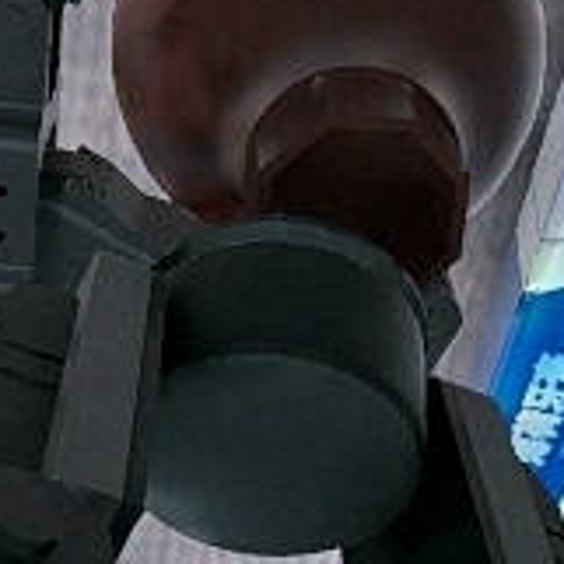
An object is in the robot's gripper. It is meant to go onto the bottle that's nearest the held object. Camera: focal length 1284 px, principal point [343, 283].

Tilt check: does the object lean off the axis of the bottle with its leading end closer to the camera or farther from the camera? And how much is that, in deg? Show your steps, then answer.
If it were straight, the object would be seen about 30° from end-on
It's seen about 43° from end-on
Its tail end leans 43 - 30 = 13° farther from the camera, so its leading end points closer to the camera
Final answer: closer, 13°
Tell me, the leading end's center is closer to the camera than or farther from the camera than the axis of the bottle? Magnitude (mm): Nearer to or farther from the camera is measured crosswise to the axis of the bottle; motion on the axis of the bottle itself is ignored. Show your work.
Leading end at [281, 331], bottle at [362, 215]
Gap along the axis ≈ 10.2 mm
Pushed straight on, it lands at [278, 283]
Its miss has a component of 56.4 px farther from the camera
Scale that way ≈ 8.38 px/mm
Offset = 56.4 / 8.38 = 6.7 mm
Final answer: farther, 6.7 mm
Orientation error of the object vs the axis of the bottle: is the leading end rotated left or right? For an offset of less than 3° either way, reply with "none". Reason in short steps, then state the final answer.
Leading end at [281, 331]
10 mm back along its center line: [273, 403]
If it were straight, that would be at [285, 385]
The difference has a component of 14.6 px left
At about 10.61 px/mm, that's 14.6 / 10.61 = 1.4 mm
Its tail end leans asin(1.4 / 10) = 8° that way, so its leading end points right
Final answer: right
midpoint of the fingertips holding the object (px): [260, 438]
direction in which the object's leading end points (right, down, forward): [0.04, -0.65, 0.75]
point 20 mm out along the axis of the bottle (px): [382, 307]
